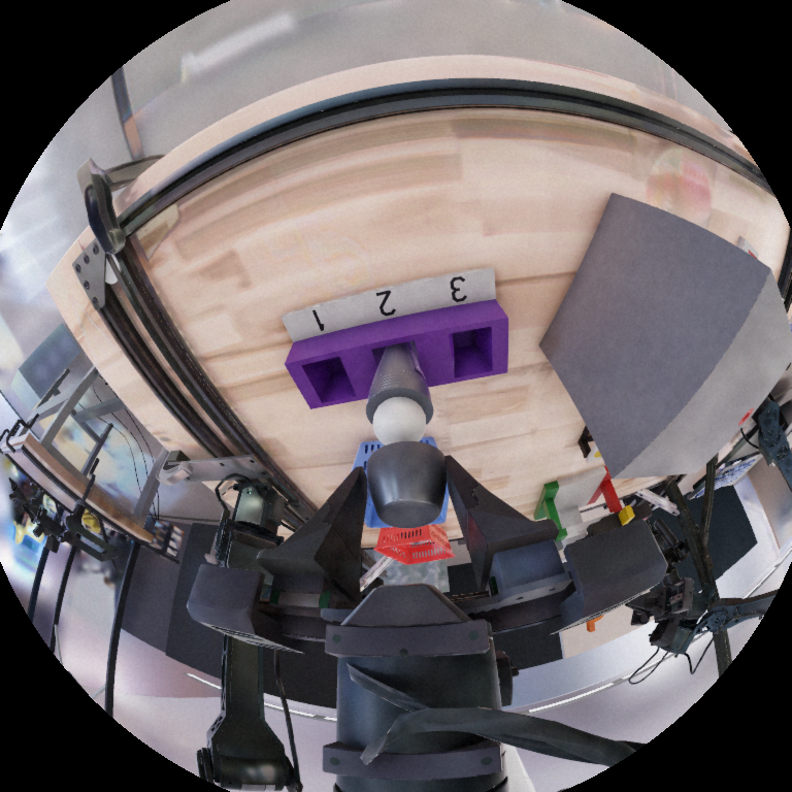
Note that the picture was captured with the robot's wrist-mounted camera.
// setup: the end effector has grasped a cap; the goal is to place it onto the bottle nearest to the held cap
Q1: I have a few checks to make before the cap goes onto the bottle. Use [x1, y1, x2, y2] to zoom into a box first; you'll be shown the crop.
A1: [360, 410, 490, 540]
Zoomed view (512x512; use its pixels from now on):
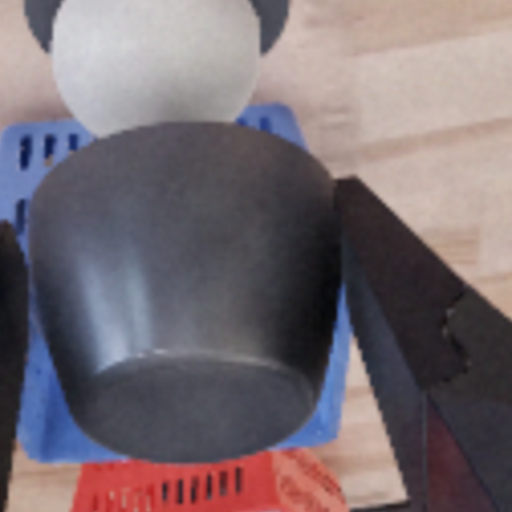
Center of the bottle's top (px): [159, 132]
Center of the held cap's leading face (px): [184, 224]
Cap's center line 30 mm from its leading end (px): [196, 409]
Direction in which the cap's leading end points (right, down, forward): [-0.03, -0.62, 0.78]
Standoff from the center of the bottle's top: 16.7 mm
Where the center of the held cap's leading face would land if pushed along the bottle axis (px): [179, 131]
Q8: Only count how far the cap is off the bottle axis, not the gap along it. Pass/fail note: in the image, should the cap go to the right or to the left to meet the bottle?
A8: To the left
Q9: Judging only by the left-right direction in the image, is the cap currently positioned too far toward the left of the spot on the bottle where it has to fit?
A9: No
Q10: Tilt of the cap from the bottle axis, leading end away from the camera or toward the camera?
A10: Away
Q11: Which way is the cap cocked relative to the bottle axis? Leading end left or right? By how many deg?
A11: 0 deg
